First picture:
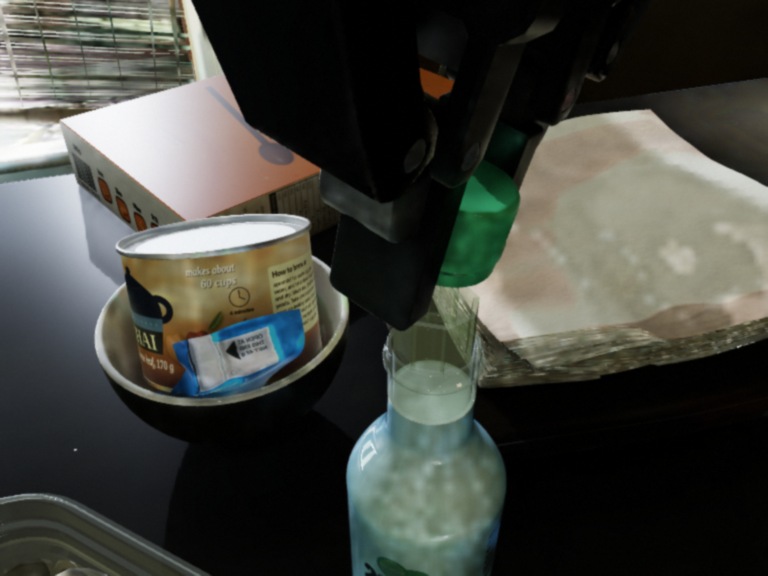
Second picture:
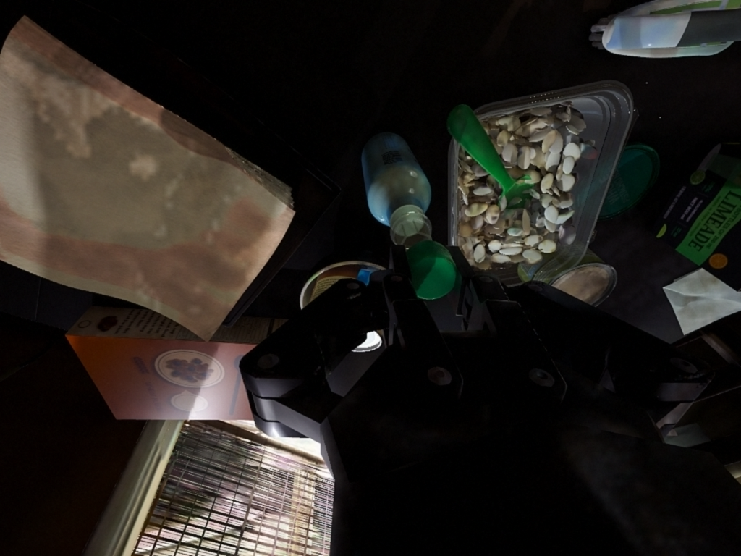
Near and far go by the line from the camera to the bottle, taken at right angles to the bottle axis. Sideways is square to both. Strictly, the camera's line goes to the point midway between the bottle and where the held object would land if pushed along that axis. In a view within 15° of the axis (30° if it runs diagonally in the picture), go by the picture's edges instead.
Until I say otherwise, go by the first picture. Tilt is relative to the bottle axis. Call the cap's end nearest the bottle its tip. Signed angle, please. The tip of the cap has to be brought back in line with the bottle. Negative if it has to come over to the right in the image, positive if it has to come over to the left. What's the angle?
-12°
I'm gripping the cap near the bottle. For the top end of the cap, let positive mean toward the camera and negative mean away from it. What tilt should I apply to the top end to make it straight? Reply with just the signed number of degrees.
-2
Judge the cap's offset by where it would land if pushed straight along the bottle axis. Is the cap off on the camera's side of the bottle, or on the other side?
the camera's side
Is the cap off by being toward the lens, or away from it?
Toward the lens, 2.2 mm.
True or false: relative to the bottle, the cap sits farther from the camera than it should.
False
